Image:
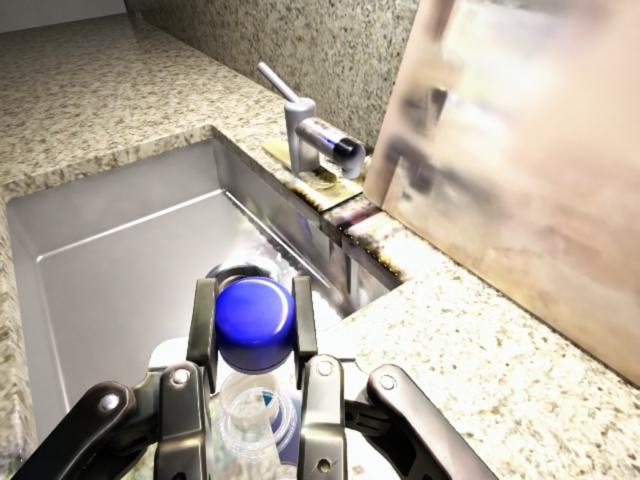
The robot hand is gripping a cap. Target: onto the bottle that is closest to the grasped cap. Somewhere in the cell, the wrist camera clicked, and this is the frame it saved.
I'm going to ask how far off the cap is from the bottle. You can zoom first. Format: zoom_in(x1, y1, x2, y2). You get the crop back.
zoom_in(130, 260, 330, 460)
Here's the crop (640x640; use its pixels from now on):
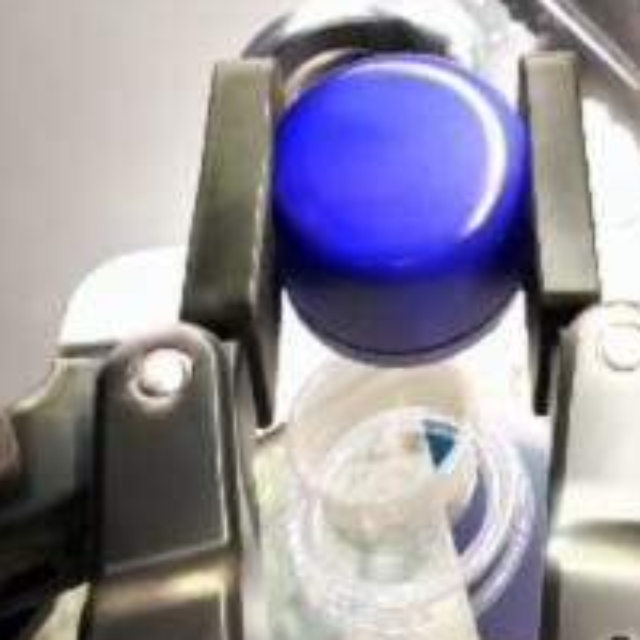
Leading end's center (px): (407, 251)
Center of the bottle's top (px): (381, 418)
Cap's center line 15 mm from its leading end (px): (400, 188)
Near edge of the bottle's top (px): (402, 505)
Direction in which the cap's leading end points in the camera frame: [-0.06, 0.67, 0.74]
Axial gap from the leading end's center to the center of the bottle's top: 24.3 mm
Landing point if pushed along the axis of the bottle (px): (433, 360)
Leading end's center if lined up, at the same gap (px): (348, 310)

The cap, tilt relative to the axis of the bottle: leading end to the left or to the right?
Left

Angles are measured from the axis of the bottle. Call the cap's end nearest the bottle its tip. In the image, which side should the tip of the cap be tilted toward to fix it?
Right

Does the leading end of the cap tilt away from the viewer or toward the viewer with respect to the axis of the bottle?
Away

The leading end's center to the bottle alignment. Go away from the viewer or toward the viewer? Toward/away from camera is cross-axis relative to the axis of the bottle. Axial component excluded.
Toward

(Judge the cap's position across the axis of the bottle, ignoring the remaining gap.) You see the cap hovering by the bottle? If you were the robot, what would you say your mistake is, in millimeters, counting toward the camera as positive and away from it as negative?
-5.8 mm
